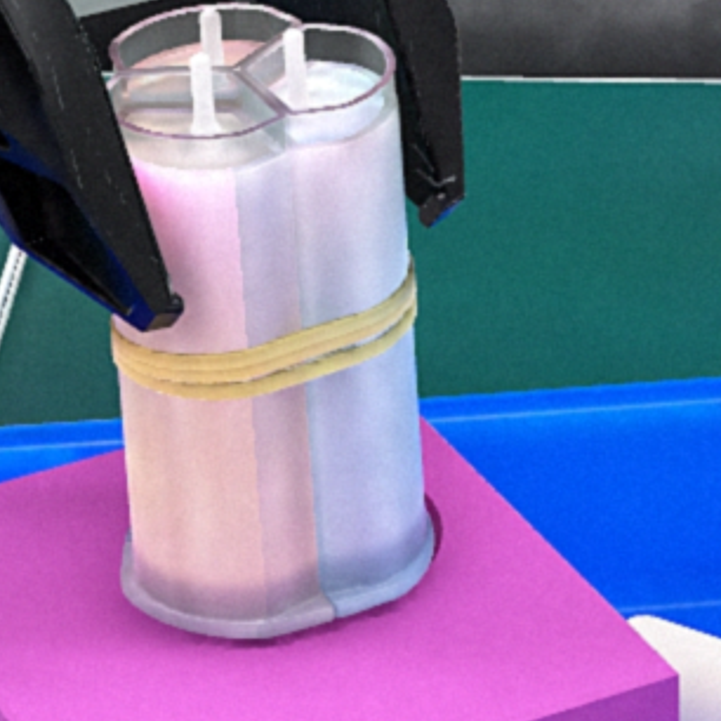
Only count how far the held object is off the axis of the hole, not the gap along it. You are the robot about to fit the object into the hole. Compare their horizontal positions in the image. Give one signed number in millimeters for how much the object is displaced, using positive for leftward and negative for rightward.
+1 mm
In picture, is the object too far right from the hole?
No
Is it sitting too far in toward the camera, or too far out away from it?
Too far in toward the camera
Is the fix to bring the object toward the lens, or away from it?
Away from the lens, 5 mm.
